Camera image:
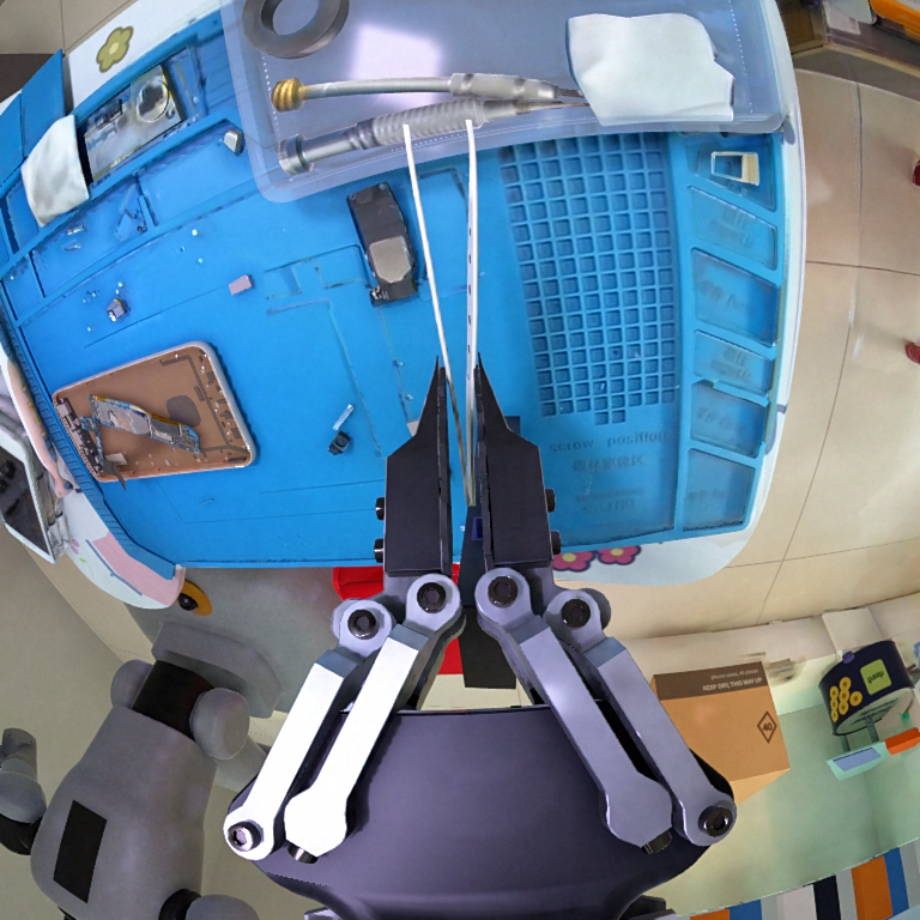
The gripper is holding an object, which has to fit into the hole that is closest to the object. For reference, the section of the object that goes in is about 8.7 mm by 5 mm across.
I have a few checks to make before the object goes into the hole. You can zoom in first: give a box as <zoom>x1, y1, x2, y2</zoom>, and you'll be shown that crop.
<zoom>400, 400, 570, 570</zoom>
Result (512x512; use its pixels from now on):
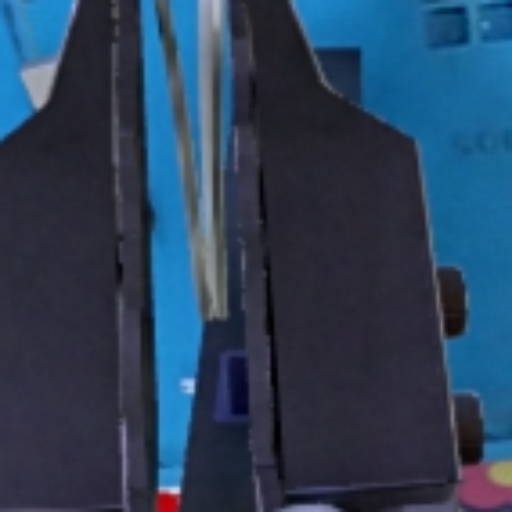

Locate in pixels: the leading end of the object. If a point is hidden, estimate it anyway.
(210, 298)

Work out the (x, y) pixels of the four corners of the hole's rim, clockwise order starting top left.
(226, 357), (277, 357), (272, 416), (220, 415)

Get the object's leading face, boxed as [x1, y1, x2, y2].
[192, 275, 228, 322]

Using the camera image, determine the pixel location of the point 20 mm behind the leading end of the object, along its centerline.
(198, 139)

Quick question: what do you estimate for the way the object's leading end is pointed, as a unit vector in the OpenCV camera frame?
[0.07, 0.83, 0.56]

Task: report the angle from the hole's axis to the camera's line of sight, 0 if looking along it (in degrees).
47

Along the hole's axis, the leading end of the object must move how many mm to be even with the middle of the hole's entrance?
11.7 mm

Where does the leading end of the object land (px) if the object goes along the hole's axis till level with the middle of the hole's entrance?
(216, 378)

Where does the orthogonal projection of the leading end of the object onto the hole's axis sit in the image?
(244, 305)

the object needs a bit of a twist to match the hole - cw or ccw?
cw

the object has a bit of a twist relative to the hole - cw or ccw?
ccw

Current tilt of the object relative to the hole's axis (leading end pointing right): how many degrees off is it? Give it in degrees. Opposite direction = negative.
0

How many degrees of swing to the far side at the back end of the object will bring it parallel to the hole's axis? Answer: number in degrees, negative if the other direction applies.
-1

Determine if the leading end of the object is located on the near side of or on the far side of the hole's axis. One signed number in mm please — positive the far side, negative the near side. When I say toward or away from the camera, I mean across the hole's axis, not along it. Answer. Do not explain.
1.5

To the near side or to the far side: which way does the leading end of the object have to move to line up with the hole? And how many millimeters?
1.5 mm to the near side

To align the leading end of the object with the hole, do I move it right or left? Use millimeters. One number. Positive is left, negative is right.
-3.6
